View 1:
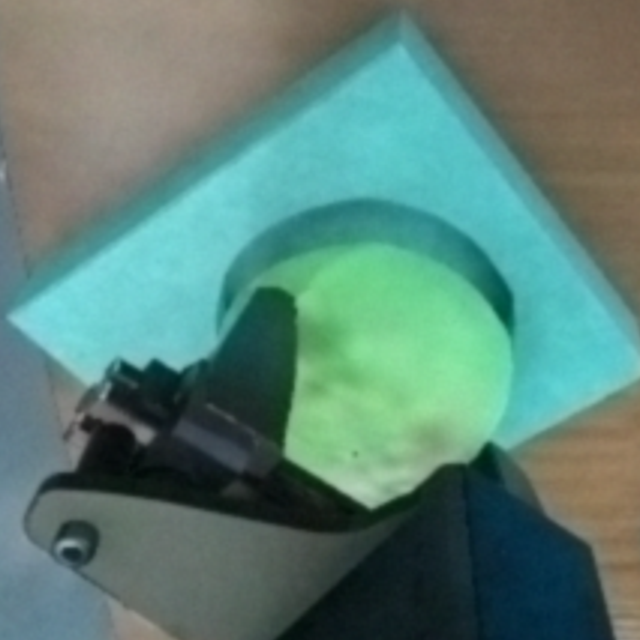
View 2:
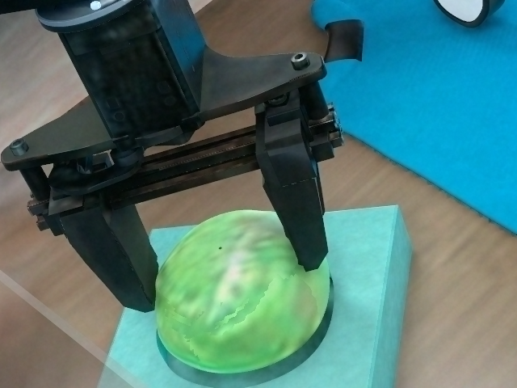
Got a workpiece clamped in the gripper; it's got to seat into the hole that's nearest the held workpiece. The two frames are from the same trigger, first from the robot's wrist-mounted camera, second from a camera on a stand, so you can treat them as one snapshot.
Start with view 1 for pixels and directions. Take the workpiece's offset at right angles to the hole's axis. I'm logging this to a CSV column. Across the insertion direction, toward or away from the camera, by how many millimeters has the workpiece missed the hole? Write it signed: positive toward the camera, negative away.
-4
